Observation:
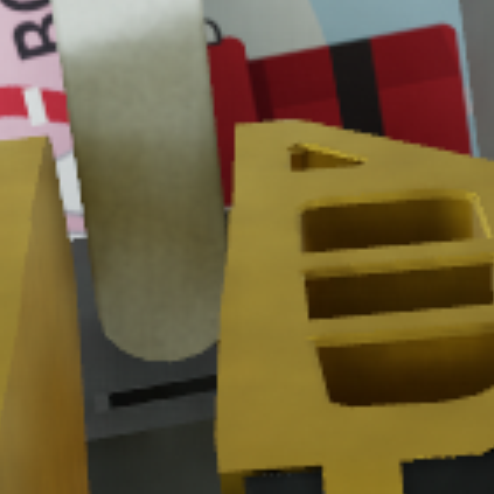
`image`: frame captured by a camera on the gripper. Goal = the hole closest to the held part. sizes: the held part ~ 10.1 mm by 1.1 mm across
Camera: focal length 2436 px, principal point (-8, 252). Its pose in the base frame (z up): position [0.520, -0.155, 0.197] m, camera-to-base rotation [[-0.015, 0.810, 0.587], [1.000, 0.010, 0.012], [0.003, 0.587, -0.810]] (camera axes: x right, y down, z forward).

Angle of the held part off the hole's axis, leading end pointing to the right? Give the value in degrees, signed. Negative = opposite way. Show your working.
Leading end at (172, 357)
30 mm back along its center line: (127, 10)
If it were straight, that would be at (95, 19)
The difference has a component of 33.0 px to the right
At about 14.74 px/mm, that's 33.0 / 14.74 = 2.2 mm
Its tail end leans asin(2.2 / 30) = 4° that way, so its leading end points to the left
Answer: -4

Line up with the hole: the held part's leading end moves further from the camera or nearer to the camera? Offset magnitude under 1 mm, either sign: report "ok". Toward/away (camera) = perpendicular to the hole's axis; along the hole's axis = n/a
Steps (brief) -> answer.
Leading end at (172, 357), hole at (177, 389)
Gap along the axis ≈ 5.0 mm
Pushed straight in, it lands at (183, 407)
Its miss has a component of 19.4 px nearer to the camera
Scale that way ≈ 8.31 px/mm
Offset = 19.4 / 8.31 = 2.3 mm
Answer: further

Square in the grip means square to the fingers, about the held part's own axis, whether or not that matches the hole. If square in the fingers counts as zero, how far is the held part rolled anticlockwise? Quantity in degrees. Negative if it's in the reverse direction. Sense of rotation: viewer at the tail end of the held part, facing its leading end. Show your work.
Across its leading end, its midline runs from (125, 362) to (220, 351)
Square in the fingers, that would run from (124, 361) to (220, 353)
So it's rolled about 3° anticlockwise
Answer: 3

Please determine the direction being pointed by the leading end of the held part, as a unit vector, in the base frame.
[0.99, 0.16, 0.02]

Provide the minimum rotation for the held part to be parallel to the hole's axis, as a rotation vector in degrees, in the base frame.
[0, 1, 4]

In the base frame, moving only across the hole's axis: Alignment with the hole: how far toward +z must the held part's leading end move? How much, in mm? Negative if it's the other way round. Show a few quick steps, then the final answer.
Move to the right ≈ -0.1 mm, along [-0.23, 0.97, -0.08]
Move further from the camera ≈ 2.3 mm, along [0.02, -0.07, -1.00]
z: -0.1 × -0.08 + 2.3 × -1.0 = -2.3 mm
Answer: -2.3

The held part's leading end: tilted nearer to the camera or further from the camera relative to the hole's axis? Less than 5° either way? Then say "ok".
ok

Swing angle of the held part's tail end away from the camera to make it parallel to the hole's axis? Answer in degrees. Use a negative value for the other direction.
-1

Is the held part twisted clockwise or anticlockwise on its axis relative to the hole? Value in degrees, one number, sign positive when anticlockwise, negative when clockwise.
0

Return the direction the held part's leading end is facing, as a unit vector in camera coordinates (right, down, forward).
[0.14, 0.81, 0.57]
